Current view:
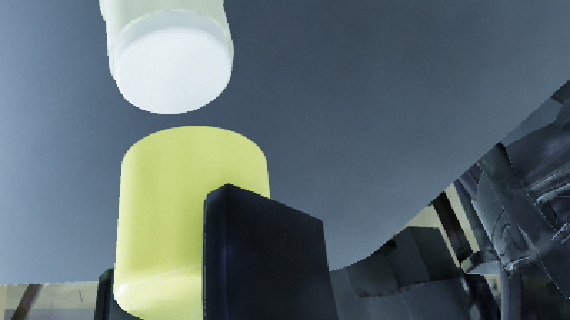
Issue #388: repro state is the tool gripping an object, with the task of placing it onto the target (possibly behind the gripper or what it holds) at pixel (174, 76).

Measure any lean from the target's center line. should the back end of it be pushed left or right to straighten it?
right
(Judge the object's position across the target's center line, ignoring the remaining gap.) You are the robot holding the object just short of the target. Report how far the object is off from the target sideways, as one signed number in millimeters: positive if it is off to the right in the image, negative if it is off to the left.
+0.9 mm
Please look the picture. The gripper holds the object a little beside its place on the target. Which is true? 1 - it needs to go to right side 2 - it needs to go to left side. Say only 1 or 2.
2
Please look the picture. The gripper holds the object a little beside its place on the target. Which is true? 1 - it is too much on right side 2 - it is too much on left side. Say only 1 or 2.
1
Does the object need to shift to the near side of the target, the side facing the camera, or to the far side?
near
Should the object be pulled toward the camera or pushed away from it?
pulled
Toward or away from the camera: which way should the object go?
Toward the camera
